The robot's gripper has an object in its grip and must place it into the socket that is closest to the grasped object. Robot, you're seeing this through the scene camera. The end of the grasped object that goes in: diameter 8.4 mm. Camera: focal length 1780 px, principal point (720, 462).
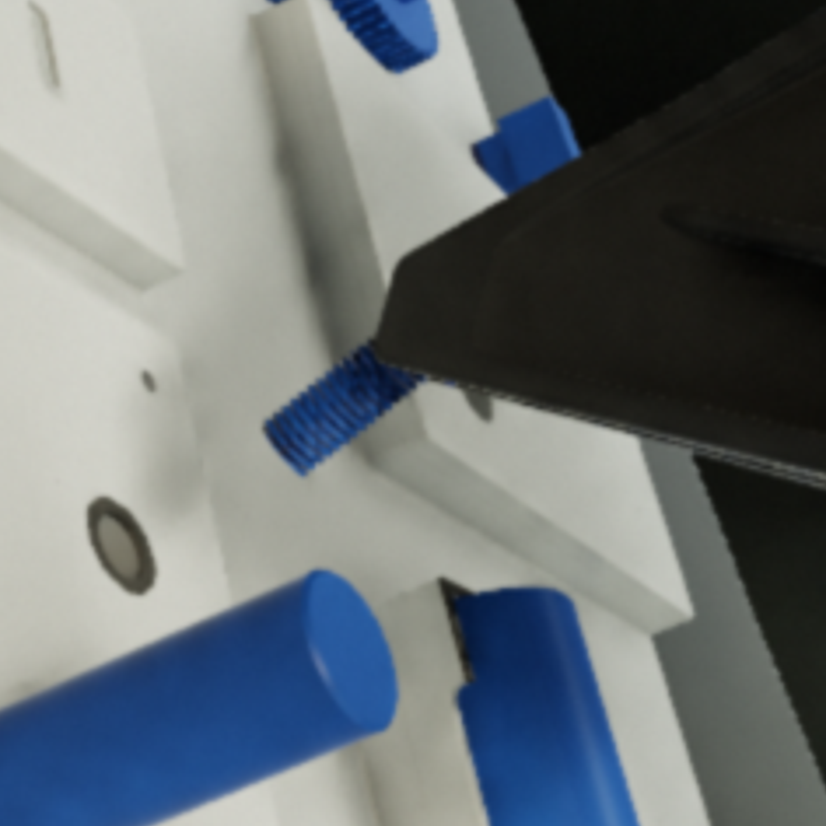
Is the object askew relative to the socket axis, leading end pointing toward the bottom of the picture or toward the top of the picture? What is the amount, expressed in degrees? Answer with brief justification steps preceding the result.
Leading end at (283, 449)
10 mm back along its center line: (349, 397)
If it were straight, that would be at (356, 415)
The difference has a component of 20.0 px toward the top of the picture
At about 8.57 px/mm, that's 20.0 / 8.57 = 2.3 mm
Its rear end leans asin(2.3 / 10) = 13° that way, so its leading end points toward the bottom of the picture
=> 13 degrees down
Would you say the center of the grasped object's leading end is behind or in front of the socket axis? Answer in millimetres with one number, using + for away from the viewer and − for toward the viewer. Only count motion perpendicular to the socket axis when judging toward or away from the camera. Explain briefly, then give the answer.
Leading end at (283, 449), socket at (122, 545)
Gap along the axis ≈ 23.7 mm
Pushed straight in, it lands at (114, 526)
Its miss has a component of 1.9 px away from the viewer
Scale that way ≈ 4.14 px/mm
Offset = 1.9 / 4.14 = 0.5 mm
=> 0.5
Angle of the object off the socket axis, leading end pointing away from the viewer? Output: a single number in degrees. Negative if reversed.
-11
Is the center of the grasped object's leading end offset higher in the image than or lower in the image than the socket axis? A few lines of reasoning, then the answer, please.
Leading end at (283, 449), socket at (122, 545)
Gap along the axis ≈ 23.7 mm
Pushed straight in, it lands at (114, 526)
Its miss has a component of 20.8 px toward the top of the picture
Scale that way ≈ 8.36 px/mm
Offset = 20.8 / 8.36 = 2.5 mm
=> higher
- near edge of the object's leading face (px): (275, 451)
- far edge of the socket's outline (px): (138, 538)
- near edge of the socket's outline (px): (105, 553)
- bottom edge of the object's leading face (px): (305, 477)
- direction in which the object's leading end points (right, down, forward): [-0.79, 0.62, 0.01]
